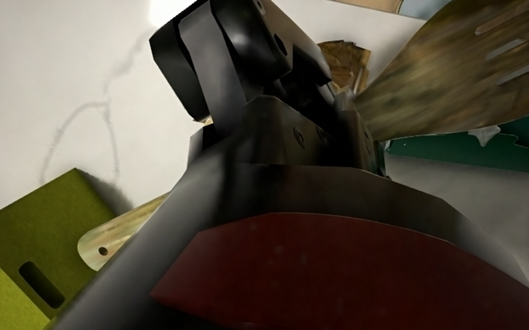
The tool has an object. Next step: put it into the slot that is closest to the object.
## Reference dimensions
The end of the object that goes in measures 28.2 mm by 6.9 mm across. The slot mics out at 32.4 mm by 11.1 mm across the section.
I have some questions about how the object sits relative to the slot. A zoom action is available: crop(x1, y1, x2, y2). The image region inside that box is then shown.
crop(10, 170, 170, 330)
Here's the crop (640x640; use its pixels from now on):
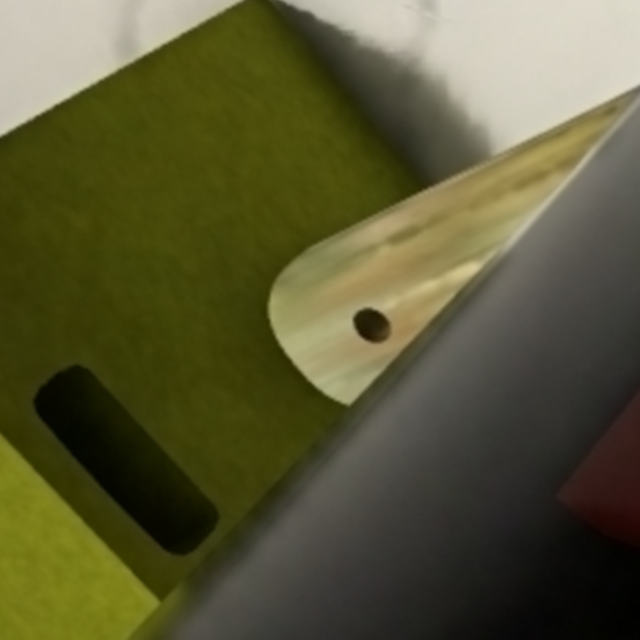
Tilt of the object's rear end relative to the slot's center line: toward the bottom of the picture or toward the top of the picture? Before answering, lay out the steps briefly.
Leading end at (301, 354)
30 mm back along its center line: (443, 284)
If it were straight, that would be at (435, 269)
The difference has a component of 16.5 px toward the bottom of the picture
At about 6.67 px/mm, that's 16.5 / 6.67 = 2.5 mm
Its rear end leans asin(2.5 / 30) = 5° that way, so its leading end points toward the top of the picture
Final answer: down
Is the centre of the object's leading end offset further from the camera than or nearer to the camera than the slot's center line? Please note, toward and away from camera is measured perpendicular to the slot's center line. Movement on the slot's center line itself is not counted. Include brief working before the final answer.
Leading end at (301, 354), slot at (127, 461)
Gap along the axis ≈ 15.6 mm
Pushed straight in, it lands at (235, 396)
Its miss has a component of 126.1 px further from the camera
Scale that way ≈ 5.84 px/mm
Offset = 126.1 / 5.84 = 21.6 mm
Final answer: further
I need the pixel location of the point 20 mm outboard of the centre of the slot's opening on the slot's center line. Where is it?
(217, 404)
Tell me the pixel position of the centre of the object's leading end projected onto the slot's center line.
(197, 417)
